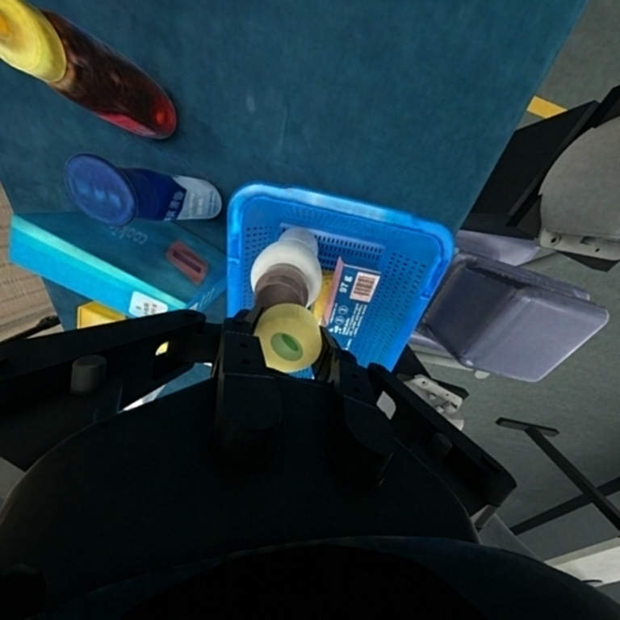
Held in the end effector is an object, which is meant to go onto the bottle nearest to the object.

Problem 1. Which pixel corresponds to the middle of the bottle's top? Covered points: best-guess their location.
x=278, y=304

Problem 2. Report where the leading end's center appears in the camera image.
x=288, y=330

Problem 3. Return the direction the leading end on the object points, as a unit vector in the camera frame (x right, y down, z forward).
[-0.04, -0.46, 0.89]

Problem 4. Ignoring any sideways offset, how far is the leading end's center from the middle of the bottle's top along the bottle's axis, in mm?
15.4 mm

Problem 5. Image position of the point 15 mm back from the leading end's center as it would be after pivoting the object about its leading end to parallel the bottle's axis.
x=286, y=344

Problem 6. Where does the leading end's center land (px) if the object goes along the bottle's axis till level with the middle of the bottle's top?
x=291, y=318

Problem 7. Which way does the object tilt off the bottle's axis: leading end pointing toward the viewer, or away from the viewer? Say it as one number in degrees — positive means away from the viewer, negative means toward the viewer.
+1

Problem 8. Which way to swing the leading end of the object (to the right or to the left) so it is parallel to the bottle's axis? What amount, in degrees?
right, 3°

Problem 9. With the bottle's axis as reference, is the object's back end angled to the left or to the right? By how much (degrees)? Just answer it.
right, 3°

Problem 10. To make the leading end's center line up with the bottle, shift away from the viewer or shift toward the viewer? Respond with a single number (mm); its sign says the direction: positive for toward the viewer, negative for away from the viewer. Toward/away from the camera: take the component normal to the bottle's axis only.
+8.1
